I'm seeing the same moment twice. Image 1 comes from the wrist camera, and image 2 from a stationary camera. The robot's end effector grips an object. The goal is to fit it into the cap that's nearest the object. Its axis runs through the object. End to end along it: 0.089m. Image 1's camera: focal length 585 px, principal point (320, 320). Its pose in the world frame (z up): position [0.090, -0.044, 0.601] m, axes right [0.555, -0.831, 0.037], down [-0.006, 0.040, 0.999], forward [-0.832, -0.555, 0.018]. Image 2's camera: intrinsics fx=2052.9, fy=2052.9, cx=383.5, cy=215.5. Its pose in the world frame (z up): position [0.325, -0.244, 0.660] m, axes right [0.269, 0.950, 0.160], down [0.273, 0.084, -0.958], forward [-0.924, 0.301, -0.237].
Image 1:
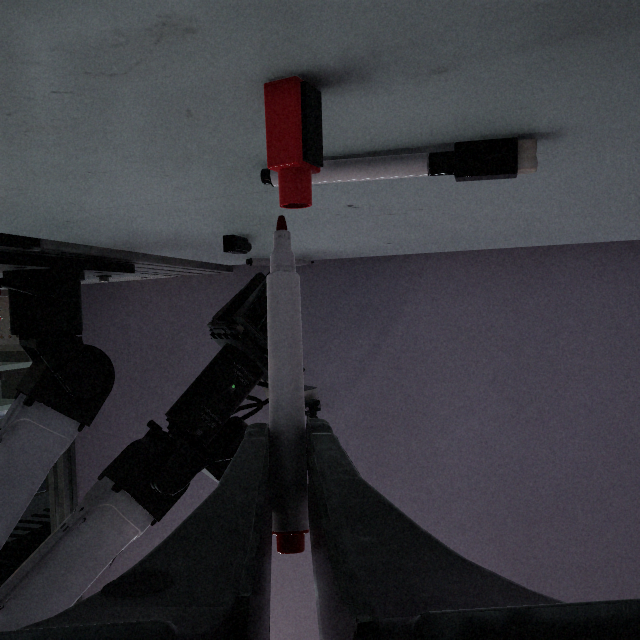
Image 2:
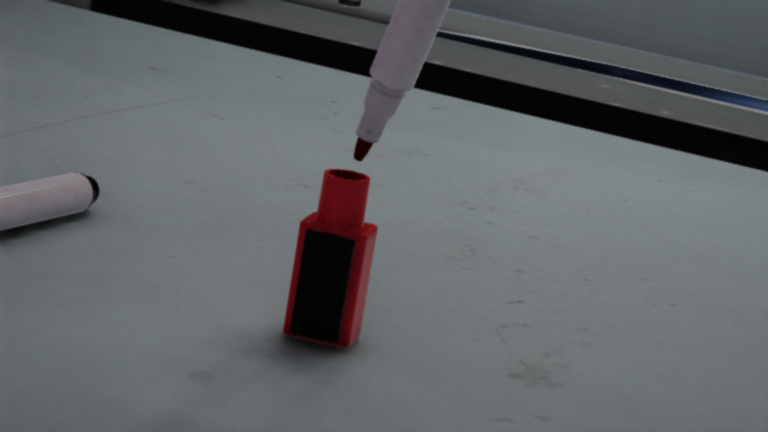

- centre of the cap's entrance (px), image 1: (295, 205)
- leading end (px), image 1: (281, 216)
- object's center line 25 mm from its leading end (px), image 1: (283, 300)
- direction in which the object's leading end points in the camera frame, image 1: [-0.05, -0.96, 0.27]
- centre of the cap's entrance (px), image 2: (347, 174)
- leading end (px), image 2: (357, 159)
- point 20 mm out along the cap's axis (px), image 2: (363, 75)
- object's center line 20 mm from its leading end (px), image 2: (394, 71)
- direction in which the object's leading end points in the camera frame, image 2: [-0.36, 0.84, 0.41]
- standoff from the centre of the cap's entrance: 2.4 mm
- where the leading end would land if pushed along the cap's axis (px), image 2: (355, 171)
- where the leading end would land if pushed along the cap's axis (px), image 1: (281, 207)
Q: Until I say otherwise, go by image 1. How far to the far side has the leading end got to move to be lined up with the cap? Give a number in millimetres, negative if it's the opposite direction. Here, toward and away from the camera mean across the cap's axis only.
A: -1.7
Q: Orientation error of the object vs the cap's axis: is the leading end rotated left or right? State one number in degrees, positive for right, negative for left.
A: 0
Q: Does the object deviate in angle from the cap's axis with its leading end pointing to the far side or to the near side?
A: far side
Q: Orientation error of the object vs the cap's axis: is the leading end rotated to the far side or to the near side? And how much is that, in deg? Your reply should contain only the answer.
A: 17° to the far side
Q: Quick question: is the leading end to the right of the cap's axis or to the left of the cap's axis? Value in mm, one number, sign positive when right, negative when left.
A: -4.2
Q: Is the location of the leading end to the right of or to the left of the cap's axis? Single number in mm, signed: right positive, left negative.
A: -4.2
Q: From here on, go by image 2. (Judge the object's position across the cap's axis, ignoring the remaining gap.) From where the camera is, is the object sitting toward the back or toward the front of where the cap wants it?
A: back
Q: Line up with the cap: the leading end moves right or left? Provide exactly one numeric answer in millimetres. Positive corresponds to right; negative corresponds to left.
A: -1.5
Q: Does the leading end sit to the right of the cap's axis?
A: yes
